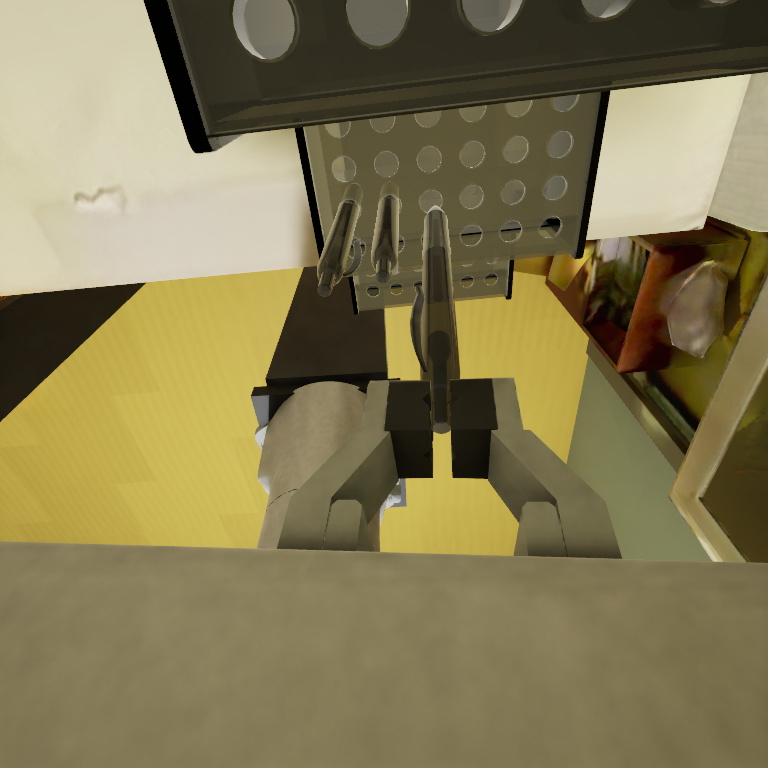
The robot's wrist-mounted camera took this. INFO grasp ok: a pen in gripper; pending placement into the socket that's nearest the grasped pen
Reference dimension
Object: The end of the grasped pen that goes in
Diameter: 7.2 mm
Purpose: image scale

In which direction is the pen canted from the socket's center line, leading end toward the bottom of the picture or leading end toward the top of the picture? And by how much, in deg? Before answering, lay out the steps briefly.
Leading end at (435, 208)
50 mm back along its center line: (436, 253)
If it were straight, that would be at (450, 242)
The difference has a component of 11.4 px toward the bottom of the picture
At about 2.62 px/mm, that's 11.4 / 2.62 = 4.4 mm
Its rear end leans asin(4.4 / 50) = 5° that way, so its leading end points toward the top of the picture
So: Up, 5°

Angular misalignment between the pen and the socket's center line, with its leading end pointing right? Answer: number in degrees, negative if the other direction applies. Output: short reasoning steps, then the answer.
Leading end at (435, 208)
50 mm back along its center line: (436, 253)
If it were straight, that would be at (450, 242)
The difference has a component of 13.0 px left
At about 2.63 px/mm, that's 13.0 / 2.63 = 4.9 mm
Its rear end leans asin(4.9 / 50) = 6° that way, so its leading end points right
So: 6

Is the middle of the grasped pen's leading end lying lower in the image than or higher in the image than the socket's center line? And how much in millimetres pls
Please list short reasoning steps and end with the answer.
Leading end at (435, 208), socket at (431, 202)
Gap along the axis ≈ 16.4 mm
Pushed straight in, it lands at (431, 200)
Its miss has a component of 1.8 px toward the top of the picture
Scale that way ≈ 2.12 px/mm
Offset = 1.8 / 2.12 = 0.8 mm
So: Higher, 0.8 mm
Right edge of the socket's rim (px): (442, 202)
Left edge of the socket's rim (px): (419, 202)
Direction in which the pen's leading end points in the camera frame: [0.08, -0.64, 0.76]
